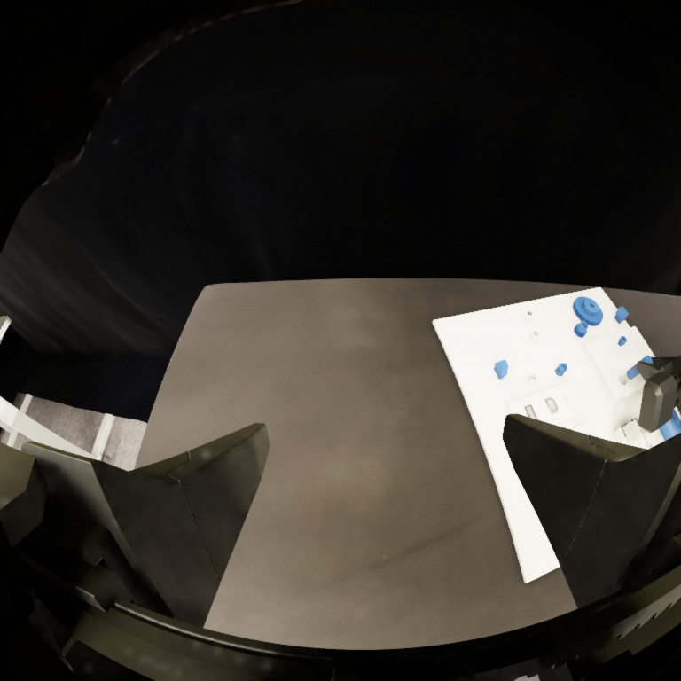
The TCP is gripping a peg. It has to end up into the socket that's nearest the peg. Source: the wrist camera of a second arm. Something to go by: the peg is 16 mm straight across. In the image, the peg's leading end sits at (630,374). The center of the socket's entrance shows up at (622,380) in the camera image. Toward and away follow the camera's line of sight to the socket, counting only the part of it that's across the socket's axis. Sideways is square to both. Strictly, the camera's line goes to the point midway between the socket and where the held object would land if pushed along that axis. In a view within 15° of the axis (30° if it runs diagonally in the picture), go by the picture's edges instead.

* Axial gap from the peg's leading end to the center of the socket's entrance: 19.5 mm

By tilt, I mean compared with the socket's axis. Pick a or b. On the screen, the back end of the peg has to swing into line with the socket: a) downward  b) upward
b

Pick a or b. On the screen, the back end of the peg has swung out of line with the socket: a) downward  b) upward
a
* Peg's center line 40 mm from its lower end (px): (645,363)
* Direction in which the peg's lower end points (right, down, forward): [0.14, 0.48, 0.87]
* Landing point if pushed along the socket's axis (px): (623,381)

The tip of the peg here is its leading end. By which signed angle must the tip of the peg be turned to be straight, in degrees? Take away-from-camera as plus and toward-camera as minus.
-5°

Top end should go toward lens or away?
away
